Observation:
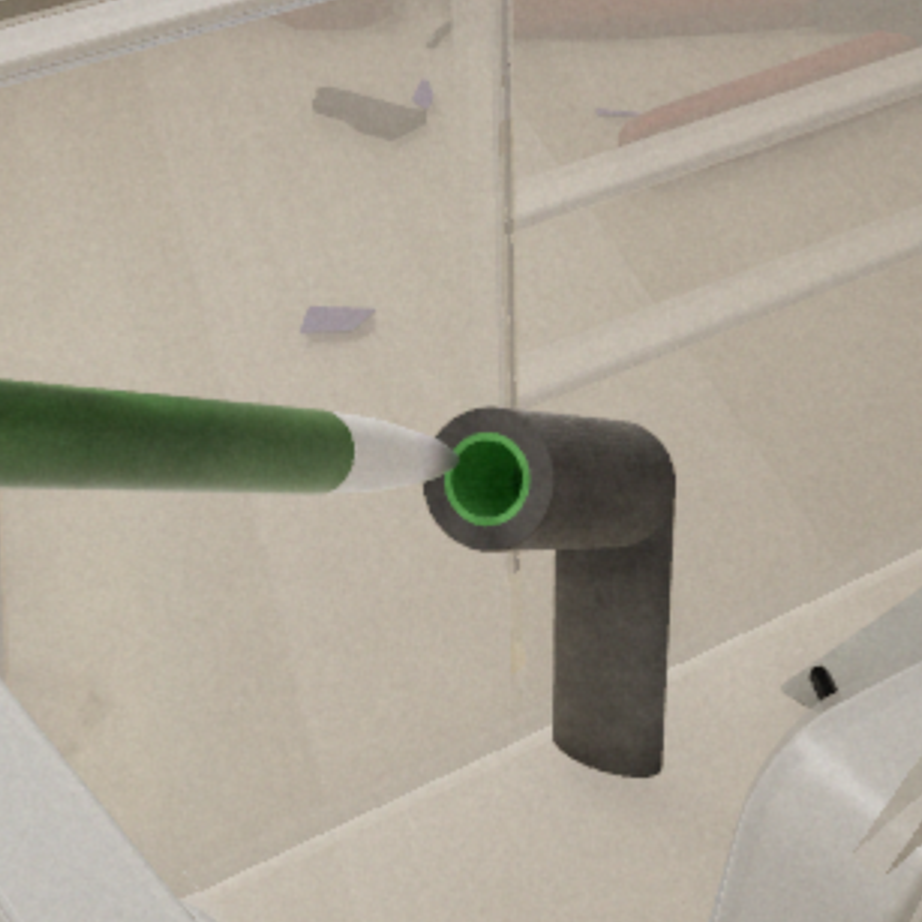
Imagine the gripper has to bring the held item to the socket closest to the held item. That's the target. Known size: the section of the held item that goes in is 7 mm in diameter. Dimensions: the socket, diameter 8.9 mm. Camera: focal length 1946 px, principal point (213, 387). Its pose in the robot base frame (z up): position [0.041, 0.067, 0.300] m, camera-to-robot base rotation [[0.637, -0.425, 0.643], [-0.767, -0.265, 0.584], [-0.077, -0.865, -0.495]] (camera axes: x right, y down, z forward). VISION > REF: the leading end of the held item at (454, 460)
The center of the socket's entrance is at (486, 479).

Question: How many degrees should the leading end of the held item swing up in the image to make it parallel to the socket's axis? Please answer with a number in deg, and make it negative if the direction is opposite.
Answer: 0
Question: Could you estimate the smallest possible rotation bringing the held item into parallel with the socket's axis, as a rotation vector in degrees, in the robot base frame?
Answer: [0, 0, 0]
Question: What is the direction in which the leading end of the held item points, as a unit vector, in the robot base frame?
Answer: [0.86, 0.07, -0.51]
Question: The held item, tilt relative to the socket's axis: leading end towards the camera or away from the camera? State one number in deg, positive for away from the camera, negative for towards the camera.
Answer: 0
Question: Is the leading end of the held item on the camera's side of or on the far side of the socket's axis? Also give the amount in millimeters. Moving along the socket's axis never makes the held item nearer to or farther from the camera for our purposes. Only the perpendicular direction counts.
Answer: 2.9 mm to the far side
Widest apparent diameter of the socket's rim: 78 px
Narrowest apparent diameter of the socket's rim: 71 px
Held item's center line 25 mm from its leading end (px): (350, 453)
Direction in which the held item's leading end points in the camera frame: [0.54, 0.06, 0.84]
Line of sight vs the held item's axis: 25 deg
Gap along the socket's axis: 2.6 mm
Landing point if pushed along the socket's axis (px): (464, 460)
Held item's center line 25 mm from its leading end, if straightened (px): (349, 454)
